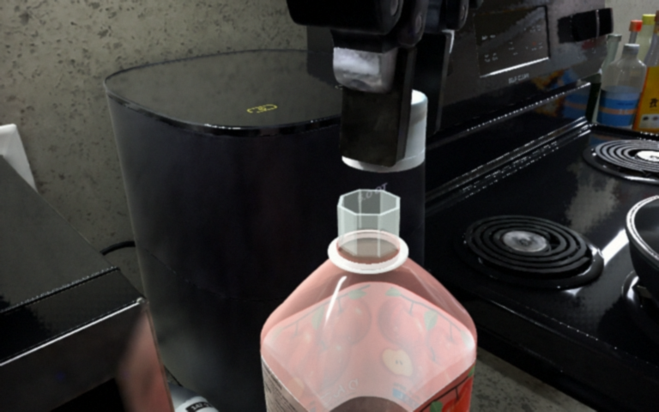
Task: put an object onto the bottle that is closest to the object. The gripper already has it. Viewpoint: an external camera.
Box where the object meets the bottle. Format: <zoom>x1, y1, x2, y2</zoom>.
<zoom>330, 110, 480, 260</zoom>
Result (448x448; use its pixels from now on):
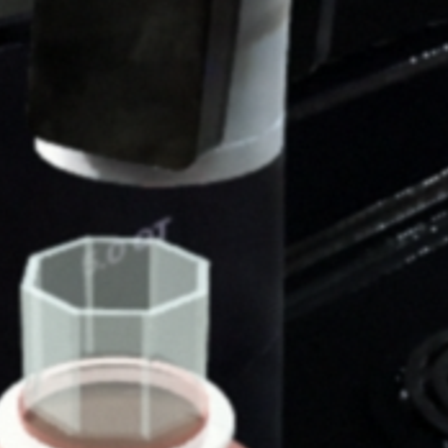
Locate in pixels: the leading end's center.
[157, 141]
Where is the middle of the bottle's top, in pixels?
[117, 273]
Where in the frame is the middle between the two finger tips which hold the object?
[184, 102]
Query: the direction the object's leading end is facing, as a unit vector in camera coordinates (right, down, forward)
[0.02, 0.90, 0.44]
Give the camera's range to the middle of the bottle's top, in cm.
18.7 cm
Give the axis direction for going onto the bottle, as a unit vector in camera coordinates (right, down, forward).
[0.03, 0.90, 0.43]
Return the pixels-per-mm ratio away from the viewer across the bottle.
3.3
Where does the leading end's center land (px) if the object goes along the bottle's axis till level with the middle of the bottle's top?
[155, 268]
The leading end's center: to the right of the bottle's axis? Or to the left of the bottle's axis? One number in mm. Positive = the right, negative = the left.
4.9
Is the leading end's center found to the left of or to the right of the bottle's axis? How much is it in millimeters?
right, 4.9 mm
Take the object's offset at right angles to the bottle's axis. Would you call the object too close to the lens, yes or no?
No
